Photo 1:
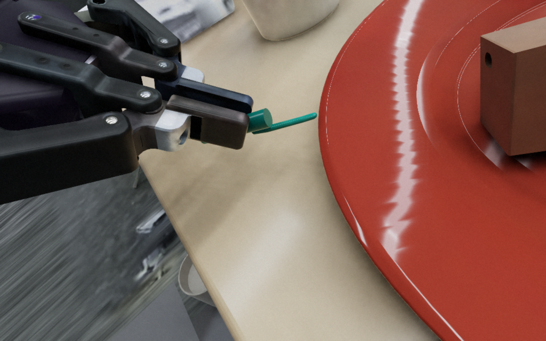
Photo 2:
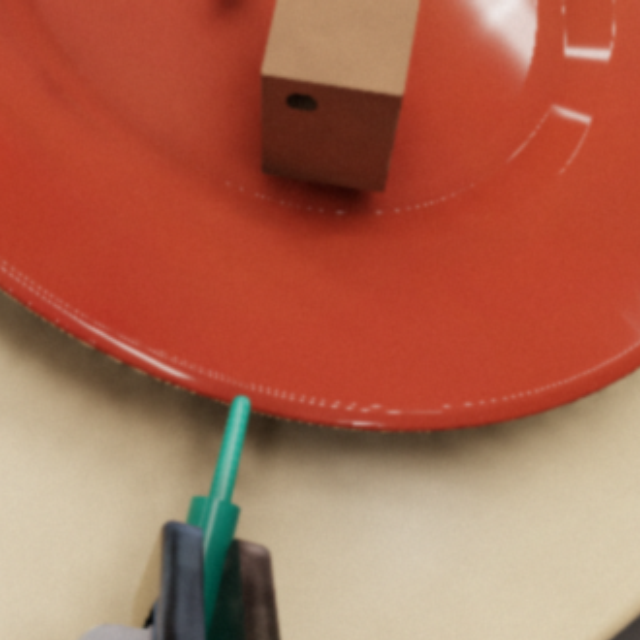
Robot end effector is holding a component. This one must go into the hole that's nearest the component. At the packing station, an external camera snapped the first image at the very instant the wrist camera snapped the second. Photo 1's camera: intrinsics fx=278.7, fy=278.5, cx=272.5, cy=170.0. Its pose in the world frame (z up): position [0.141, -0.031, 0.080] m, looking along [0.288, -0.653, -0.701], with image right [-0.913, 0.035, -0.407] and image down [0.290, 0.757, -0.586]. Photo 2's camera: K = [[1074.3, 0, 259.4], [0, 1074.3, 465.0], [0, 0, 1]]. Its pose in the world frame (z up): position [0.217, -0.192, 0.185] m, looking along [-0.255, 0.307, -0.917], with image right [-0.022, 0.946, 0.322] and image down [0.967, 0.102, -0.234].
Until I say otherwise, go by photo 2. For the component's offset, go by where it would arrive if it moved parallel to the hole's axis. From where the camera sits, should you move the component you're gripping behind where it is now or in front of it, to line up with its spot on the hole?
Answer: In front
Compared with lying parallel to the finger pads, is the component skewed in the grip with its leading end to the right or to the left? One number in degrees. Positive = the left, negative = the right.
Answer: 0
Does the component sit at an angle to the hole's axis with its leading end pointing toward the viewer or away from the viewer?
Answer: toward
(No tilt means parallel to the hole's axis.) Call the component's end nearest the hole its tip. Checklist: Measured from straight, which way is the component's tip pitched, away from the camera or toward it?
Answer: The tip is pitched 2° toward the camera.
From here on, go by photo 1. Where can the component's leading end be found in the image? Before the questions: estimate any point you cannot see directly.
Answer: (316, 114)
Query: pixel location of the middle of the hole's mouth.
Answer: (488, 60)
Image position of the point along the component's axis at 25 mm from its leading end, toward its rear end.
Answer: (268, 128)
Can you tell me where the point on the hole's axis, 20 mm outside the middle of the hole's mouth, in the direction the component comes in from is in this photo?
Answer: (425, 76)
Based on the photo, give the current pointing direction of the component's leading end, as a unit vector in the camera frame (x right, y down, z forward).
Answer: [0.88, -0.17, -0.43]
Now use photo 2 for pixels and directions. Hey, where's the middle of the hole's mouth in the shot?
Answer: (301, 102)
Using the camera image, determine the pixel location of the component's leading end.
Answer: (243, 396)
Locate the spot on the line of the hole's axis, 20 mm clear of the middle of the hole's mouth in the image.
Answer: (284, 185)
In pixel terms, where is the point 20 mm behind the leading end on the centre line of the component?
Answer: (220, 495)
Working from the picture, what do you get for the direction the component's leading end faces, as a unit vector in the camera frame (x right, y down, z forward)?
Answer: [0.21, -0.94, 0.26]
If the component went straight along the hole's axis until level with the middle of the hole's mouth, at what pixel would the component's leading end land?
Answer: (301, 116)
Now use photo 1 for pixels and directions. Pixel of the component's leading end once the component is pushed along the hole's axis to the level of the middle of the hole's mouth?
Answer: (488, 73)
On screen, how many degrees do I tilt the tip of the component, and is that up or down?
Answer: 2°, down
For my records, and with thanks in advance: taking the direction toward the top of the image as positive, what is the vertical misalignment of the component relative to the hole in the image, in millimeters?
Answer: -5 mm
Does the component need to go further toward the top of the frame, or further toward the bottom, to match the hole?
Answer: Further toward the top
